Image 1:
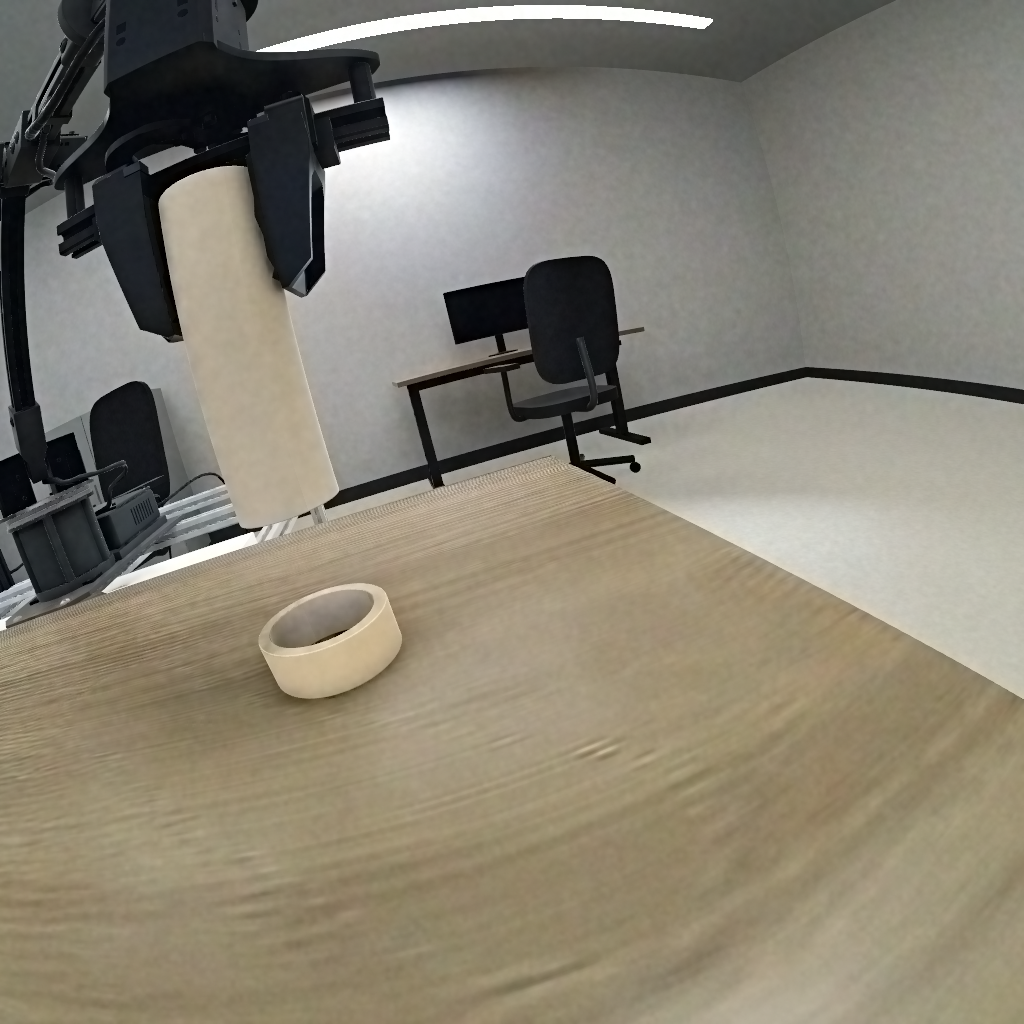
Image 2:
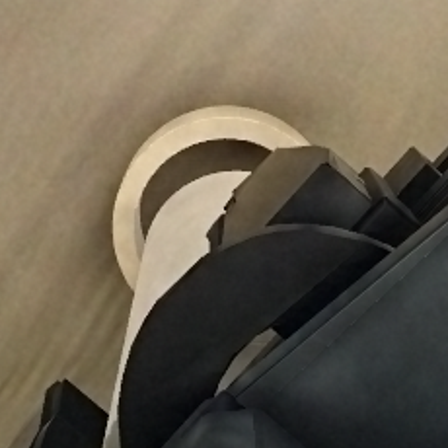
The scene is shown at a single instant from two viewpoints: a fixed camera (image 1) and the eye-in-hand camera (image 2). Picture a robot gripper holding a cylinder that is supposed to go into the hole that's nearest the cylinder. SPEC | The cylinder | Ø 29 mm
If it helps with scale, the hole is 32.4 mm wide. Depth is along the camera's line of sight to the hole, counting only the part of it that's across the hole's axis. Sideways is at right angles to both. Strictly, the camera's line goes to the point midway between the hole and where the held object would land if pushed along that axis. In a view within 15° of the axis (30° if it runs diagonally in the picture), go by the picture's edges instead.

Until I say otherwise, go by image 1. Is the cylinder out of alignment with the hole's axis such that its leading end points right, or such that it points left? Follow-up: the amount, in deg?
0.0°
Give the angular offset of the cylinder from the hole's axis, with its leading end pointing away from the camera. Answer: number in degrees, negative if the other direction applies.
+0.7
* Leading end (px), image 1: [289, 507]
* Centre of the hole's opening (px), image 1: [320, 615]
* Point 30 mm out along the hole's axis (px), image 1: [283, 520]
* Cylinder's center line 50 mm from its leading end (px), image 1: [236, 327]
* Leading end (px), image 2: [235, 261]
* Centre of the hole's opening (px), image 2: [225, 229]
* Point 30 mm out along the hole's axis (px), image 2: [224, 269]
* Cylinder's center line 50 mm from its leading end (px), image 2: [240, 359]
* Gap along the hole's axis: 33.1 mm
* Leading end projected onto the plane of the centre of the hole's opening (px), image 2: [236, 217]
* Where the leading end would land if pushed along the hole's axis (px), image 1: [329, 613]
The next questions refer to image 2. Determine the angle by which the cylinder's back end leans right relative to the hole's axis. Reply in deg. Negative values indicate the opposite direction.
+0.7
